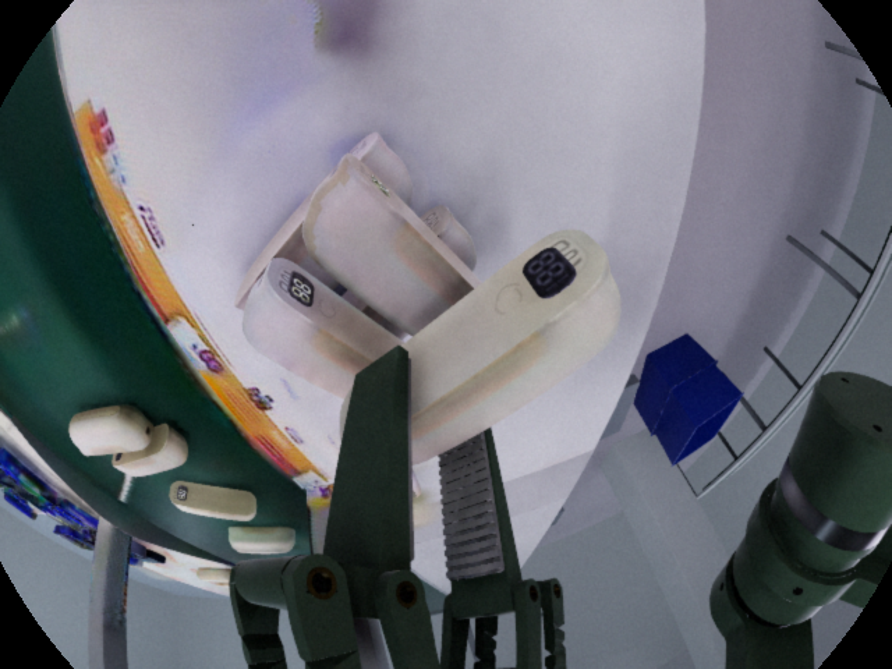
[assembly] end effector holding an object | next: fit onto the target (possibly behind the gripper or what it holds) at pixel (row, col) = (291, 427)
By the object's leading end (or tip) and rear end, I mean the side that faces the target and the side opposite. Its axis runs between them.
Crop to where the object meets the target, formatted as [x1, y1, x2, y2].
[210, 120, 590, 500]
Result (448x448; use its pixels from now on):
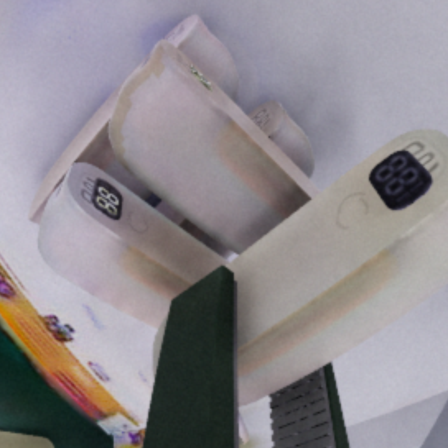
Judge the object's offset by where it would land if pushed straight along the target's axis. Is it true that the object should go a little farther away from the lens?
No
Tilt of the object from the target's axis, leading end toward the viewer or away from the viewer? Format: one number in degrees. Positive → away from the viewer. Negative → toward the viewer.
1
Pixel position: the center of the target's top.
(257, 202)
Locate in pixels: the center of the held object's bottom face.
(299, 252)
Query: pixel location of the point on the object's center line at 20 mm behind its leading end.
(315, 297)
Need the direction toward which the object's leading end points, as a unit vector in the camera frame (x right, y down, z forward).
[-0.19, -0.65, 0.74]
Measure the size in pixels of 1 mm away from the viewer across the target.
2.4
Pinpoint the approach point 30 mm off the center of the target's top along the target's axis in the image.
(279, 261)
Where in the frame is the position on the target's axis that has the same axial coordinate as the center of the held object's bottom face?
(268, 233)
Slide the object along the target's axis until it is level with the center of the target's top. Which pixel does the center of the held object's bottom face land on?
(285, 221)
